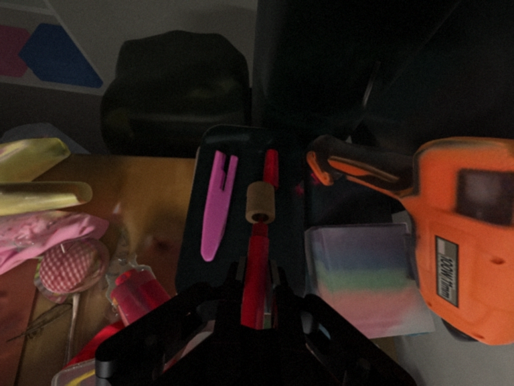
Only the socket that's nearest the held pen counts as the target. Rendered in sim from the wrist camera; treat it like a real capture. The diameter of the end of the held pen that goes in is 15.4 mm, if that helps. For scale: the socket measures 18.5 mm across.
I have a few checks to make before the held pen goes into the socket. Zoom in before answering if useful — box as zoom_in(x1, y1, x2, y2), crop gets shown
zoom_in(230, 190, 330, 290)
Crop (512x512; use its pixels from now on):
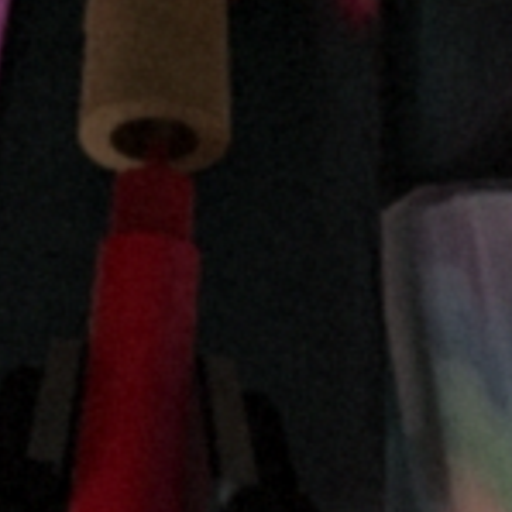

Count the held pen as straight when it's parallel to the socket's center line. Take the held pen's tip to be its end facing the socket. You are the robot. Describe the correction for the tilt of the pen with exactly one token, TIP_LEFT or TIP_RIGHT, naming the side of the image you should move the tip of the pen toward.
TIP_LEFT

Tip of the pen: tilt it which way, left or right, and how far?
3° to the left

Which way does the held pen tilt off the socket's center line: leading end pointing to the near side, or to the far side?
near side

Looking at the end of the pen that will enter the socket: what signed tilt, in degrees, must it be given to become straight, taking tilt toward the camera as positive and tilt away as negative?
-5°

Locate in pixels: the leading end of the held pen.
[158, 140]

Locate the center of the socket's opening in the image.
[154, 140]

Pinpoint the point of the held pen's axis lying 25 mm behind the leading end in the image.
[147, 263]

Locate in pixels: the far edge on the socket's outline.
[153, 163]

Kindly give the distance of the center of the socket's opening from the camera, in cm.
20.0 cm

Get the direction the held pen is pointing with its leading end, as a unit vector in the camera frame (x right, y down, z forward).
[0.09, -0.84, 0.54]

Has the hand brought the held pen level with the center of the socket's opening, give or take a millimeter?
yes

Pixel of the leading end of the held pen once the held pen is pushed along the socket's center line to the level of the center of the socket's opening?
[158, 136]

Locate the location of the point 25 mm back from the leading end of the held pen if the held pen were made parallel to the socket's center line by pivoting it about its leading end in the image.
[155, 259]
